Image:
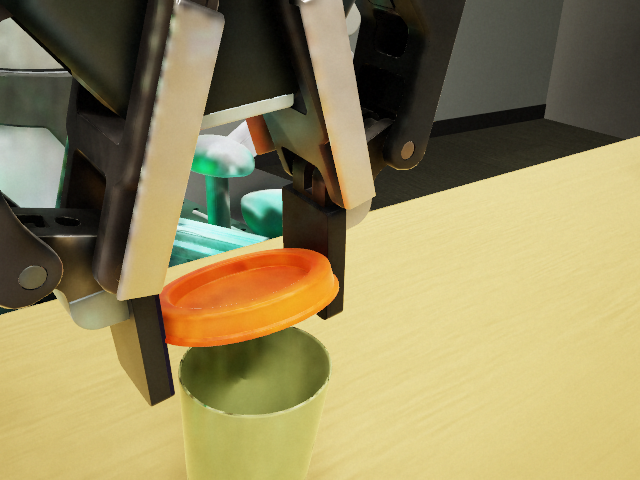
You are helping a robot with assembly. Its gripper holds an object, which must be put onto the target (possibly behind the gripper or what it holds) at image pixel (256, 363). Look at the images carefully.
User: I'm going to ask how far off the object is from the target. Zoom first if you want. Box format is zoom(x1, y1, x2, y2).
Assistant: zoom(50, 130, 400, 480)
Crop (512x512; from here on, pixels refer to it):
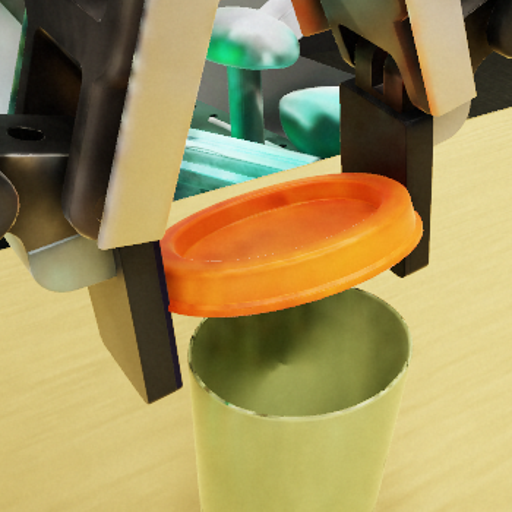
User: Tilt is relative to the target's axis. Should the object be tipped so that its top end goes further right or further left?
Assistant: right
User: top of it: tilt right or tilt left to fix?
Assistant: right
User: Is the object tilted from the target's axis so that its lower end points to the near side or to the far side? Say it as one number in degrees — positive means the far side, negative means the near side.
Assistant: -11
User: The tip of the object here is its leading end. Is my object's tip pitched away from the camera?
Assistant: No.
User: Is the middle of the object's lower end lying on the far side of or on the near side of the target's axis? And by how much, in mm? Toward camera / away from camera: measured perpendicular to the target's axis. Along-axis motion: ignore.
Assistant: 2.7 mm to the near side
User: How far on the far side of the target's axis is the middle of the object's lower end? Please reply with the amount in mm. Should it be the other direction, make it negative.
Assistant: -2.7
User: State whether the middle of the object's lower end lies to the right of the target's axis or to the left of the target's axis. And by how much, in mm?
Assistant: 1.9 mm left
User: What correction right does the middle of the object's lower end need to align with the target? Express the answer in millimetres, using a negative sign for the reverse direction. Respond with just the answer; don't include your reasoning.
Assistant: +1.9
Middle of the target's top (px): (301, 341)
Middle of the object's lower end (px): (289, 253)
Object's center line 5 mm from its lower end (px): (283, 228)
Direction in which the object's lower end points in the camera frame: [0.20, 0.95, 0.24]
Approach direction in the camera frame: [-0.02, 0.91, 0.41]
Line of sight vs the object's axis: 72°
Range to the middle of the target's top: 18.6 cm
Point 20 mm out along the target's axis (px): (299, 253)
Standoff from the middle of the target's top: 21.5 mm
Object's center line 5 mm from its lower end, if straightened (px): (288, 230)
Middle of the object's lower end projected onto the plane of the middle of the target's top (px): (292, 349)
